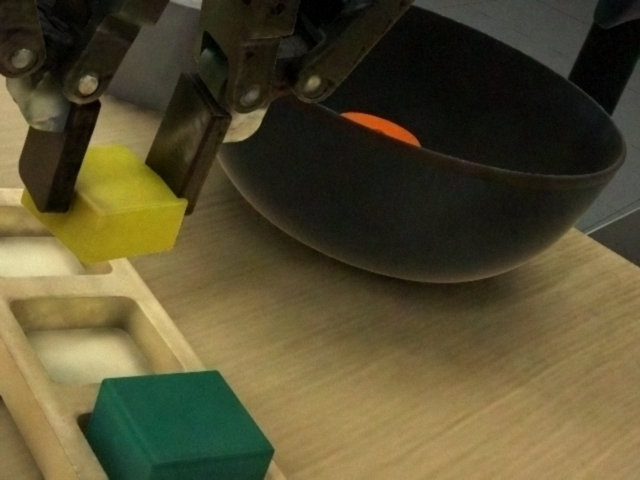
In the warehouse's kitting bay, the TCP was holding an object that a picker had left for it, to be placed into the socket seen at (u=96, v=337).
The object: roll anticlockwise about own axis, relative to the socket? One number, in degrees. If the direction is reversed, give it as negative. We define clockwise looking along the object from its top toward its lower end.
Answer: 14

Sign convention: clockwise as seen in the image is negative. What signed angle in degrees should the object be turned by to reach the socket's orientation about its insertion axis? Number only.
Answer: -14

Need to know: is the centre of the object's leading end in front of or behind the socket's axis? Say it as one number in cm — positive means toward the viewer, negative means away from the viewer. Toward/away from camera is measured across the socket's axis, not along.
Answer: -1.9

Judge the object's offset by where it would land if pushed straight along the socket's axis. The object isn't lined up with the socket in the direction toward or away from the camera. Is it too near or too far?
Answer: Too far

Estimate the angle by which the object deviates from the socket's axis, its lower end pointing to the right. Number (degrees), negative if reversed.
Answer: -1
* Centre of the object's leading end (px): x=96, y=227
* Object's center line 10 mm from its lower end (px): x=105, y=197
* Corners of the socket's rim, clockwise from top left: x=5, y=299, x=133, y=295, x=189, y=375, x=54, y=386
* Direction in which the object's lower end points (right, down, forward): [-0.34, 0.83, 0.45]
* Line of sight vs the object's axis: 61°
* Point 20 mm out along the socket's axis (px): x=114, y=277
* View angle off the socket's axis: 57°
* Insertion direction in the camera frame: [-0.31, 0.84, 0.44]

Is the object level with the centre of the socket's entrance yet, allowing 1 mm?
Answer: No
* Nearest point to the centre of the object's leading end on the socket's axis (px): x=117, y=266
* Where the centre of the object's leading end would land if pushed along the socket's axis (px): x=77, y=295
